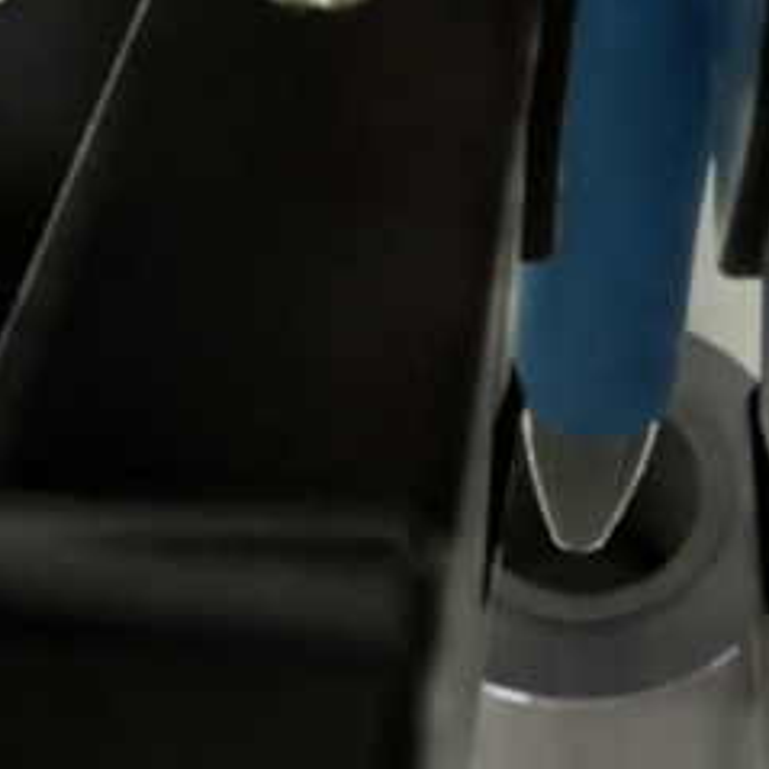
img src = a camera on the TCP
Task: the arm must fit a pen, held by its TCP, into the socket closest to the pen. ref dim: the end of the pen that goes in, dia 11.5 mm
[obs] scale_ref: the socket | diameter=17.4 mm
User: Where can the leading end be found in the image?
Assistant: (579, 531)
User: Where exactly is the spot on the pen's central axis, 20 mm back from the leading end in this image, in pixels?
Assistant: (600, 327)
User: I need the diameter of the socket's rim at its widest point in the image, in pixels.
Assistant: 237
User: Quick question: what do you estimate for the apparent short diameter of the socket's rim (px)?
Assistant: 205
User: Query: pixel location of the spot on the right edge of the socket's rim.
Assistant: (702, 484)
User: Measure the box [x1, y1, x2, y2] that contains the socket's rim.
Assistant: [465, 388, 702, 594]
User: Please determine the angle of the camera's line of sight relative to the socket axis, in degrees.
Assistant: 33
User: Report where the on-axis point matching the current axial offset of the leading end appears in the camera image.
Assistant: (584, 483)
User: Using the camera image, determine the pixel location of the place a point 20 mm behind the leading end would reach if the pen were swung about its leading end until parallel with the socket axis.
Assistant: (579, 360)
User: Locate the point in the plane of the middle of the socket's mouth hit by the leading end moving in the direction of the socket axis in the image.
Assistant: (579, 534)
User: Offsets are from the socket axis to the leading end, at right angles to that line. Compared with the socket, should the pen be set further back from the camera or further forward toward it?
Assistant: Further back
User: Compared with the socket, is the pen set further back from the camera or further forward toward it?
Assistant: Further forward
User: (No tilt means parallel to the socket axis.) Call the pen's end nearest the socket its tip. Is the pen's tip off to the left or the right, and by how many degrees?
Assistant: The left, 4°
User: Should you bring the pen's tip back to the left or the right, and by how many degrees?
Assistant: The right, 4°
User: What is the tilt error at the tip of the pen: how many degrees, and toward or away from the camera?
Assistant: 8° toward the camera
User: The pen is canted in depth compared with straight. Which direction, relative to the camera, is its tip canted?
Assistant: Toward the camera
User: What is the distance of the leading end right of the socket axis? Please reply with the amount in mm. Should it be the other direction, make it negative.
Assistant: -0.4
